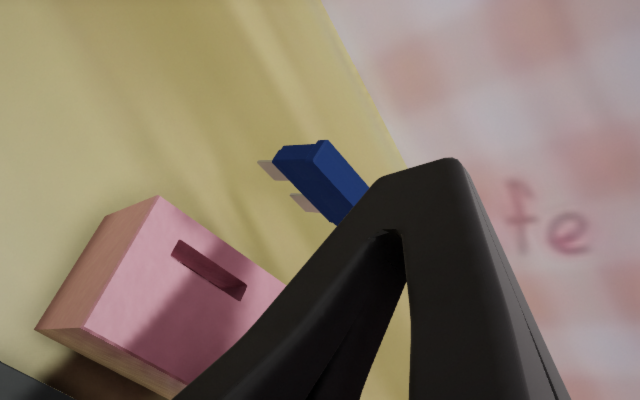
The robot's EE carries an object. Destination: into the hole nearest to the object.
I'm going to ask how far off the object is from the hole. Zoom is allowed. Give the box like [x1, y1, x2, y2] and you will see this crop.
[100, 20, 400, 320]
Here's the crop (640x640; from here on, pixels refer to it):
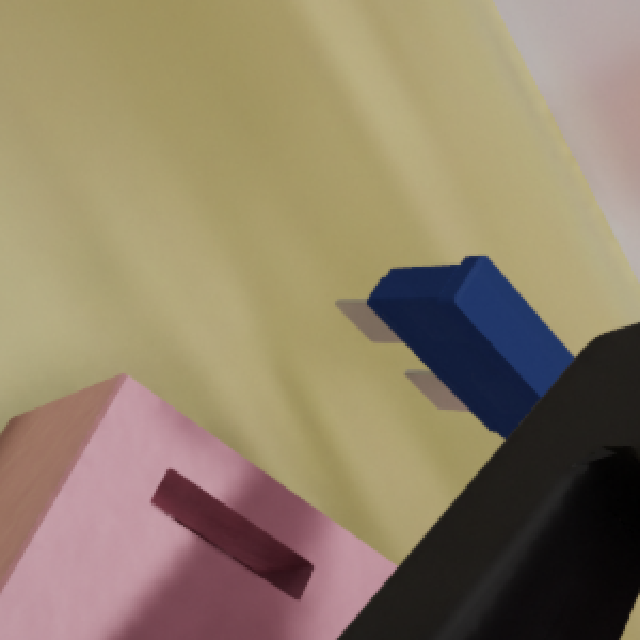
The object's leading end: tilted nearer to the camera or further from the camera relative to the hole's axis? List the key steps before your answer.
Leading end at [389, 356]
10 mm back along its center line: [469, 358]
If it were straight, that would be at [469, 330]
The difference has a component of 3.9 px nearer to the camera
At about 9.63 px/mm, that's 3.9 / 9.63 = 0.4 mm
Its back end leans asin(0.4 / 10) = 2° that way, so its leading end points further from the camera
Answer: further
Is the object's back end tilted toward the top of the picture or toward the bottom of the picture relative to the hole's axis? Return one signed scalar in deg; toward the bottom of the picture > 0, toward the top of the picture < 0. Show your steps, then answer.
Leading end at [389, 356]
10 mm back along its center line: [469, 358]
If it were straight, that would be at [469, 330]
The difference has a component of 27.2 px toward the bottom of the picture
At about 13.12 px/mm, that's 27.2 / 13.12 = 2.1 mm
Its back end leans asin(2.1 / 10) = 12° that way, so its leading end points toward the top of the picture
Answer: 12
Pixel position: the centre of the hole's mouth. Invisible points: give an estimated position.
[235, 536]
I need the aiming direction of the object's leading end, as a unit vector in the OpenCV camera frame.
[-0.66, -0.04, 0.75]
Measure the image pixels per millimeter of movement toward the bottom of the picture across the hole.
10.3
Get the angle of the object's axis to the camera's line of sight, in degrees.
38°
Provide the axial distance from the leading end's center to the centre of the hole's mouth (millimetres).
27.3 mm
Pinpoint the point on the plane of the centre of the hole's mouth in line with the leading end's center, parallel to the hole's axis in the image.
[220, 409]
